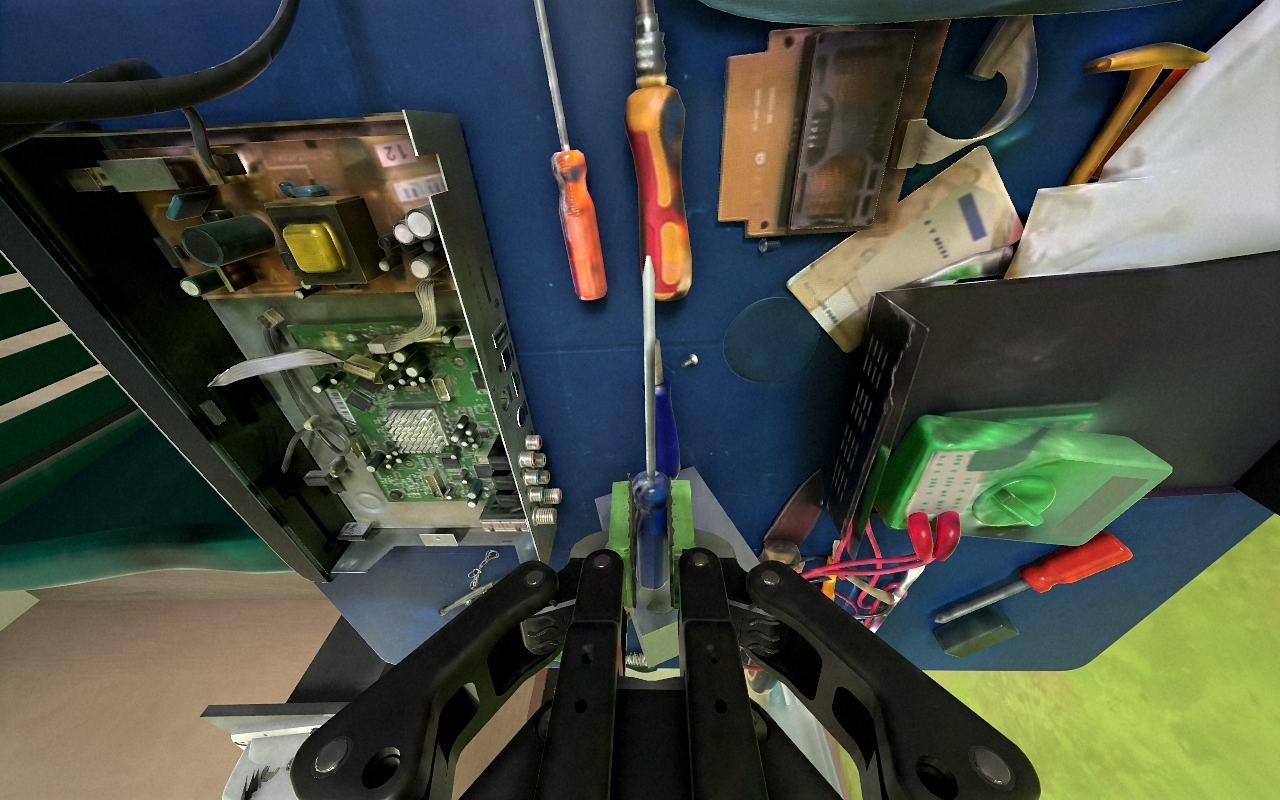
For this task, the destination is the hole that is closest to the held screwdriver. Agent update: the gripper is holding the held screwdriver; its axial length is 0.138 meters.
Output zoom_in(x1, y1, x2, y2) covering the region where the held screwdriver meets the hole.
zoom_in(510, 450, 710, 650)
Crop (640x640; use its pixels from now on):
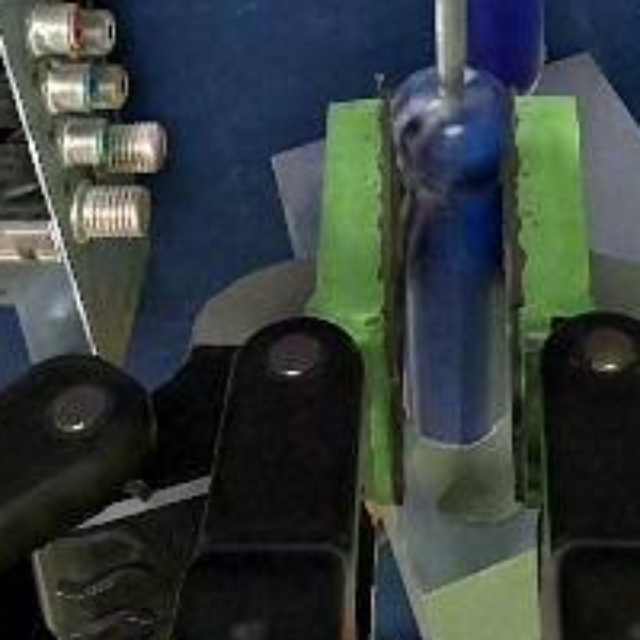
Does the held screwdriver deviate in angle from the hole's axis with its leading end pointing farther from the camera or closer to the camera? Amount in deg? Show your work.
Leading end at [455, 406]
50 mm back along its center line: [452, 153]
If it were straight, that would be at [419, 159]
The difference has a component of 2.6 px farther from the camera
At about 6.49 px/mm, that's 2.6 / 6.49 = 0.4 mm
Its tail end leans asin(0.4 / 50) = 0° that way
Final answer: 0°
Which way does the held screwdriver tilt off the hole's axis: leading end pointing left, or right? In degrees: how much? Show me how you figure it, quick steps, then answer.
Leading end at [455, 406]
50 mm back along its center line: [452, 153]
If it were straight, that would be at [419, 159]
The difference has a component of 33.5 px right
At about 8.52 px/mm, that's 33.5 / 8.52 = 3.9 mm
Its tail end leans asin(3.9 / 50) = 4° that way, so its leading end points left
Final answer: 4° left
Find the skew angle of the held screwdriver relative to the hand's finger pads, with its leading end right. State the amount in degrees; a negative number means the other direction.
0
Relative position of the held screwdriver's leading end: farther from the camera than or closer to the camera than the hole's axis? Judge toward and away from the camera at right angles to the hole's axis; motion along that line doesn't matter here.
Closer
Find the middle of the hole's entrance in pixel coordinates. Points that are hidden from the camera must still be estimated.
[478, 459]
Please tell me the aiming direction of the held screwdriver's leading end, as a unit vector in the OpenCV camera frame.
[0.02, 0.84, 0.55]
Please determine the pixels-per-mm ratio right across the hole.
6.7
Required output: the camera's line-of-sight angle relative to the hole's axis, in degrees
30
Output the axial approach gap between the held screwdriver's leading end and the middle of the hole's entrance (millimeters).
18.3
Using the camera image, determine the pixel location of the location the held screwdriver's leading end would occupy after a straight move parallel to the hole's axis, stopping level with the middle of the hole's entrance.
[465, 478]
